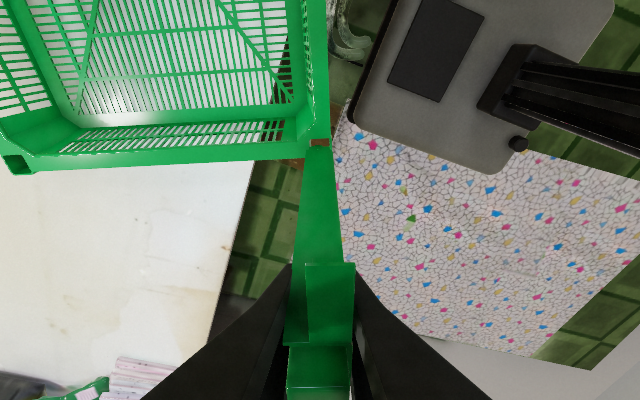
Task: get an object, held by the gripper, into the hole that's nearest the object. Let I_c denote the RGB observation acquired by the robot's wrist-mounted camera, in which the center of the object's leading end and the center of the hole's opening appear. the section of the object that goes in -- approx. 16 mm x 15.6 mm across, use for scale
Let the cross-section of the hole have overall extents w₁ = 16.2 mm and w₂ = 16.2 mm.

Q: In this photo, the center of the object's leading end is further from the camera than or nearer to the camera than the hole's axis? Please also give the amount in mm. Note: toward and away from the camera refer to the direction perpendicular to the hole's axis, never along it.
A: 2.5 mm further
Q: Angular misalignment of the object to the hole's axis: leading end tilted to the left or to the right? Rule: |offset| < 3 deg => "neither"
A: neither
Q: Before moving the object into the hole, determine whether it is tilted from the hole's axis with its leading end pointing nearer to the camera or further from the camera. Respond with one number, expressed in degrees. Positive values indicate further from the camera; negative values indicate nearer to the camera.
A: -1
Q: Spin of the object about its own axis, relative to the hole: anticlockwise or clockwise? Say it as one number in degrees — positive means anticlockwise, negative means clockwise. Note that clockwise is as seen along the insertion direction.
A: -2
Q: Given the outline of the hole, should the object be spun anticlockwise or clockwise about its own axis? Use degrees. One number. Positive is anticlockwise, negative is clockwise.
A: 2
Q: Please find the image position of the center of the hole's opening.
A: (320, 148)
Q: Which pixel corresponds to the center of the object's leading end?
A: (319, 156)
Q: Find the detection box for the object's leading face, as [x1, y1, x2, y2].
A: [309, 146, 330, 166]
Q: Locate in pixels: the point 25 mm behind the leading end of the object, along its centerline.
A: (319, 169)
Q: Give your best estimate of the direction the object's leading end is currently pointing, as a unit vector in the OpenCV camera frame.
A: [0.00, -0.49, 0.87]
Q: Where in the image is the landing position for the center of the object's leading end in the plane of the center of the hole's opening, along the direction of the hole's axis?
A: (319, 151)
